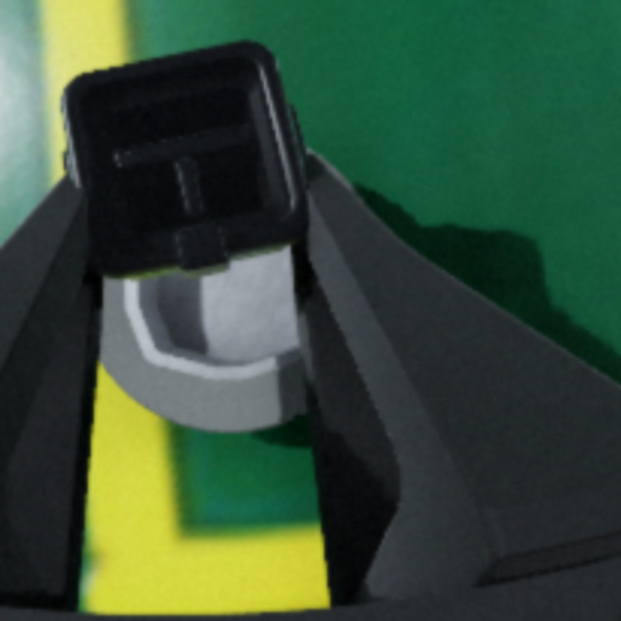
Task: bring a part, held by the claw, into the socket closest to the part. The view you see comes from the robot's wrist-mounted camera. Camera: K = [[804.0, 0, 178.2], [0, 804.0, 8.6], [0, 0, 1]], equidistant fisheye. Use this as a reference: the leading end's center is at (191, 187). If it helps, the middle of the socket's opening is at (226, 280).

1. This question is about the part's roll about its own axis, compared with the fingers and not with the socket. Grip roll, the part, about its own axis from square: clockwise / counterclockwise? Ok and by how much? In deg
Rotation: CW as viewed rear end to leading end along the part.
Counterclockwise, 10 degrees
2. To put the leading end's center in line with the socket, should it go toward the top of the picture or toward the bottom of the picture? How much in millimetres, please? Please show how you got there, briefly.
Leading end at (191, 187), socket at (226, 280)
Gap along the axis ≈ 33.4 mm
Pushed straight in, it lands at (222, 209)
Its miss has a component of 70.4 px toward the top of the picture
Scale that way ≈ 5.01 px/mm
Offset = 70.4 / 5.01 = 14.1 mm
Answer: Down, 14.1 mm
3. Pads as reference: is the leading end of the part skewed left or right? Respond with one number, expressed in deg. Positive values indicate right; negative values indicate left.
3
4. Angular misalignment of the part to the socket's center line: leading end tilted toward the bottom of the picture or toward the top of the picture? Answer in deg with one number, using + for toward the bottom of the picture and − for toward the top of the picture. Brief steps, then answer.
Leading end at (191, 187)
20 mm back along its center line: (184, 159)
If it were straight, that would be at (164, 168)
The difference has a component of 8.0 px toward the top of the picture
At about 7.3 px/mm, that's 8.0 / 7.3 = 1.1 mm
Its rear end leans asin(1.1 / 20) = 3° that way, so its leading end points toward the bottom of the picture
Answer: 3
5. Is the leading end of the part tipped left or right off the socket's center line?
Left
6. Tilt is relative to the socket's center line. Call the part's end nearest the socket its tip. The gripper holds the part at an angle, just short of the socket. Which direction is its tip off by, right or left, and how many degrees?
Left, 8 degrees
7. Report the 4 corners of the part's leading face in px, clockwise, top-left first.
(93, 127), (258, 93), (294, 248), (120, 284)
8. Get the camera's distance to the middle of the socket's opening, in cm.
16.0 cm
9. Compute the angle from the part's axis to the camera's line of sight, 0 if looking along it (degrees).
11 degrees
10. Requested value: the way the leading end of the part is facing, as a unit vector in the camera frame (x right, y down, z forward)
[0.06, 0.40, 0.91]
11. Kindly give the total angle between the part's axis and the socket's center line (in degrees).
8 degrees
